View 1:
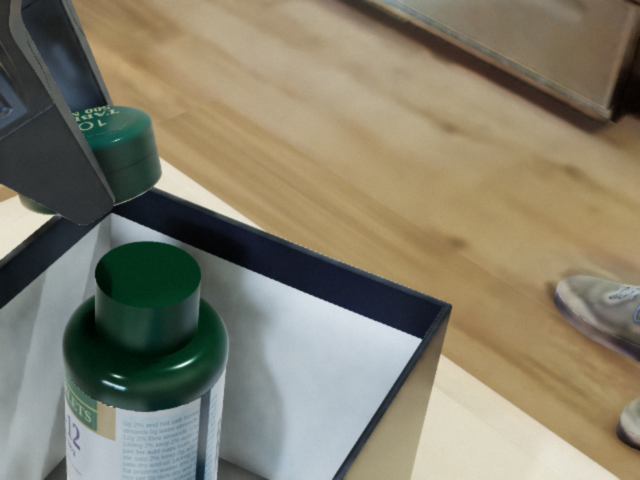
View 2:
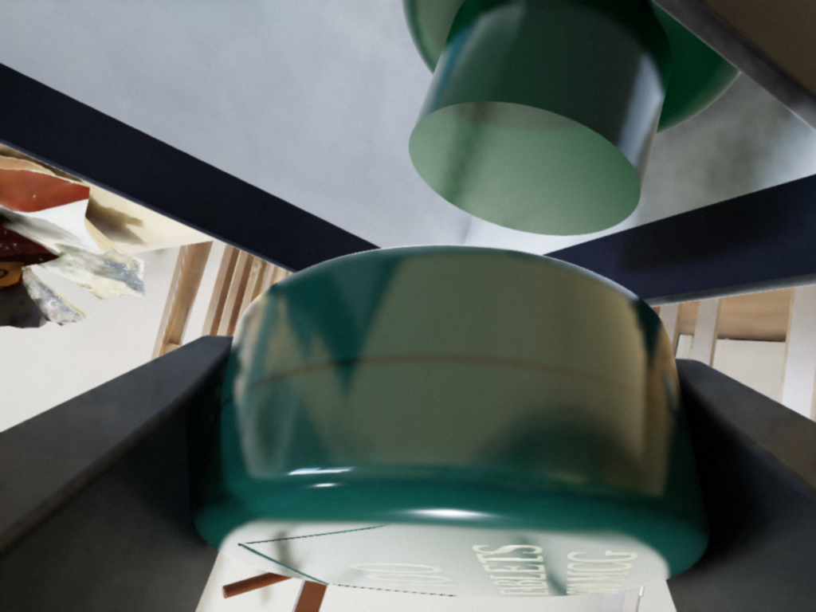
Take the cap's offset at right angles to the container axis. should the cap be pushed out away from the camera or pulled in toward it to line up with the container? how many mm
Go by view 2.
pushed out away from the camera, 16.0 mm
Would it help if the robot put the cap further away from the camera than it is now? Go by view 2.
Yes
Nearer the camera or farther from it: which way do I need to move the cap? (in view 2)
Farther from it.
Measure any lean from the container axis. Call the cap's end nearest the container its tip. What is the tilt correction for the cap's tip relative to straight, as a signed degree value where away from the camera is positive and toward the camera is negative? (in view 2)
-15°
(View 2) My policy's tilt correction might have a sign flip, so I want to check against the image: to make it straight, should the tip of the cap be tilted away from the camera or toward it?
The tip should be tilted toward the camera.
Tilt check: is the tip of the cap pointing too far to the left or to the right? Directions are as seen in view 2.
left
